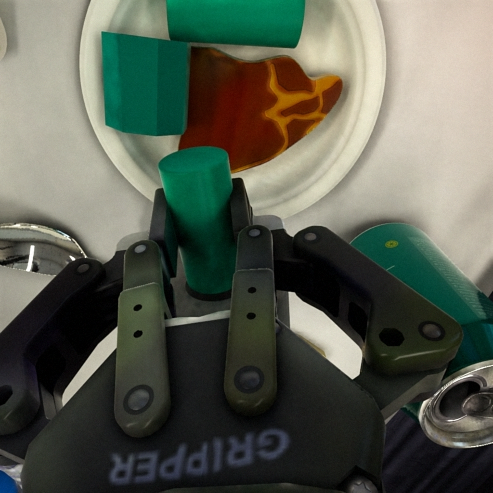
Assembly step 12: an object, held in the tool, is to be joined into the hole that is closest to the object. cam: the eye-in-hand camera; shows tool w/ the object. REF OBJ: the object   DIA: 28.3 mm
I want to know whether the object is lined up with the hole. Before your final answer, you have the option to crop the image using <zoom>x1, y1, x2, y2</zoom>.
<zoom>120, 100, 360, 340</zoom>
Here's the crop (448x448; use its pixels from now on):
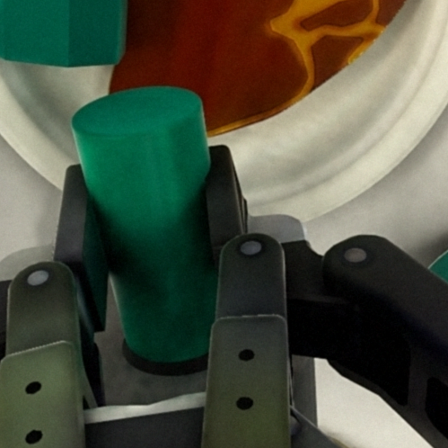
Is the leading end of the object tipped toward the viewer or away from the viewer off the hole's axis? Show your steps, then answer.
If it were straight, the object would be seen about 57° from end-on
It's seen about 53° from end-on
Its back end leans 57 - 53 = 4° toward the viewer, so its leading end points away from the viewer
Answer: away
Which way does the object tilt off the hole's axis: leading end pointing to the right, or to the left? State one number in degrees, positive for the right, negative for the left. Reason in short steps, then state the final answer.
Leading end at [179, 327]
50 mm back along its center line: [144, 150]
If it were straight, that would be at [150, 143]
The difference has a component of 7.3 px to the left
At about 4.49 px/mm, that's 7.3 / 4.49 = 1.6 mm
Its back end leans asin(1.6 / 50) = 2° that way, so its leading end points to the right
Answer: 2
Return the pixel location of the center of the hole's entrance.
[182, 338]
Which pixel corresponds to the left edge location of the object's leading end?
[125, 337]
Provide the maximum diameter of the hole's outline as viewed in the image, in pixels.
121 px
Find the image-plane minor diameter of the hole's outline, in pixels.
68 px
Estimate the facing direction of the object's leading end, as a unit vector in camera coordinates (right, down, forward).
[0.11, 0.82, 0.55]
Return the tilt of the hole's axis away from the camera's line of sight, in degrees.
56°
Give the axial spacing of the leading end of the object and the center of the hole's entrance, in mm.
3.5 mm
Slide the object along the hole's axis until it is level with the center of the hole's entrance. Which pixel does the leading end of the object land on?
[181, 338]
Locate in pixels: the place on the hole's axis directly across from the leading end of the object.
[180, 327]
